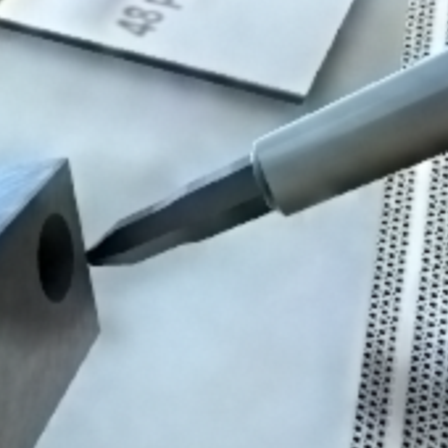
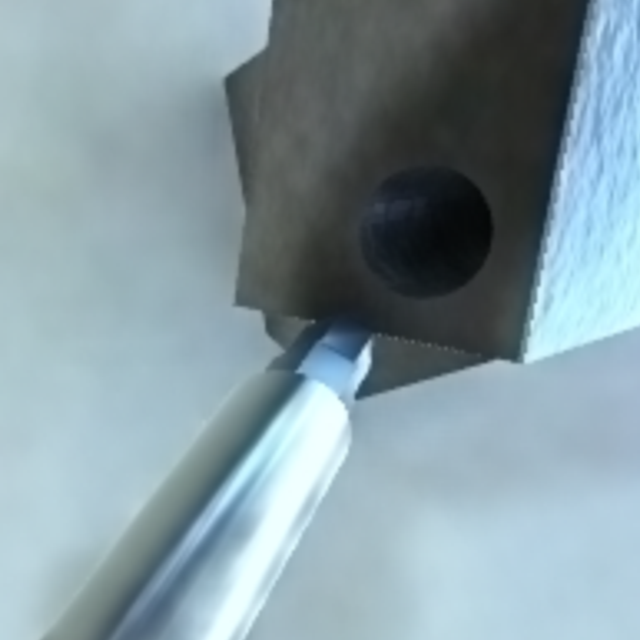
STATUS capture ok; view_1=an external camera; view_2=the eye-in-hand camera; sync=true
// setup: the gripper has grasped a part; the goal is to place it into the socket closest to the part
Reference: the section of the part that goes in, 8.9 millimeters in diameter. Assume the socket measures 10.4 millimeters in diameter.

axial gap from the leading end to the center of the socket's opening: 0 mm
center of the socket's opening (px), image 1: (56, 258)
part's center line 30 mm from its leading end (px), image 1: (360, 139)
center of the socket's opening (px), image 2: (423, 232)
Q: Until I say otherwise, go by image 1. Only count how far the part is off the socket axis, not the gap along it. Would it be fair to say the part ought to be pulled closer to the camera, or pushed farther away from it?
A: pulled
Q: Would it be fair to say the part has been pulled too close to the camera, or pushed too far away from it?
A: pushed
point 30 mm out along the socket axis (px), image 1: (369, 242)
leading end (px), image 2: (351, 325)
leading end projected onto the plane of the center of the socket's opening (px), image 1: (86, 259)
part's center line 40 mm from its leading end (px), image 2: (206, 544)
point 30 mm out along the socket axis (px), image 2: (194, 279)
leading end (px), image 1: (89, 258)
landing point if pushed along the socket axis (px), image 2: (353, 325)
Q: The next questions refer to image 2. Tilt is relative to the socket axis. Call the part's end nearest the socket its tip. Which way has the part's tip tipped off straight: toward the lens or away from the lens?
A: Away from the lens, by 14.1°.
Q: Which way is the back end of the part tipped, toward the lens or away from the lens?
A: Toward the lens
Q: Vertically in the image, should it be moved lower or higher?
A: Higher
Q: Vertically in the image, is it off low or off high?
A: Low
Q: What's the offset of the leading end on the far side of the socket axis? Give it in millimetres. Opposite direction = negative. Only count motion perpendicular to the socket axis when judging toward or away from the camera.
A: +7
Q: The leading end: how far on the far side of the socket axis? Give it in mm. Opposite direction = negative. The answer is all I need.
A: +7
